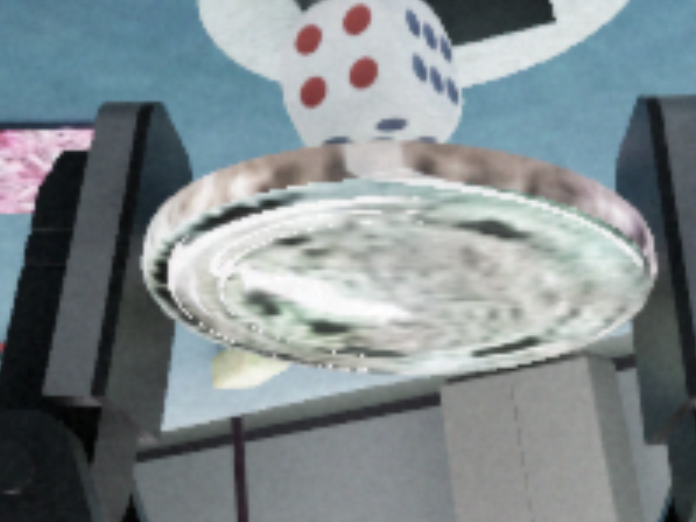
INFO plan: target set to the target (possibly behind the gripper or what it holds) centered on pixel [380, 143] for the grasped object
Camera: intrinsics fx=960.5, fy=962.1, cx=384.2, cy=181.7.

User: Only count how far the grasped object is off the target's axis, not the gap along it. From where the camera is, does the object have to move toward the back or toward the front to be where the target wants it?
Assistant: front
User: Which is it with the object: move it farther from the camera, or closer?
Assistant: Move it closer to the camera, 3 mm.
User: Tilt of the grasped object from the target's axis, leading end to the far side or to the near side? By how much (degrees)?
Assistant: 9 deg to the far side
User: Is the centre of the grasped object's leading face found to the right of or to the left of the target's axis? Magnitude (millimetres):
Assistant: 0 mm
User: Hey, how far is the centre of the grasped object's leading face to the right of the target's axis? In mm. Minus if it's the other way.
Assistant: 0
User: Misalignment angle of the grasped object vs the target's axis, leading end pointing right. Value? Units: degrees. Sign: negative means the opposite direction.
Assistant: 7
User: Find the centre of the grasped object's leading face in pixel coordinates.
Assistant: (398, 269)
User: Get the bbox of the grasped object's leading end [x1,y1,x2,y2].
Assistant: [146, 141, 653, 351]
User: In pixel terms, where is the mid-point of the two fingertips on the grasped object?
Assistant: (398, 148)
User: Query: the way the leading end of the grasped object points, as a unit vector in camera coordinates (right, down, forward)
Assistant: [0.02, -0.88, 0.48]
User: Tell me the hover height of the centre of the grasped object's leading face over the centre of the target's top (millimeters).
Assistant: 16
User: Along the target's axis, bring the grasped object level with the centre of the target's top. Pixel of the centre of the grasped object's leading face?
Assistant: (384, 150)
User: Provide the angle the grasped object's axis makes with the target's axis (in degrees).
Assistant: 11
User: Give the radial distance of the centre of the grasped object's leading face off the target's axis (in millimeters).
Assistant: 3
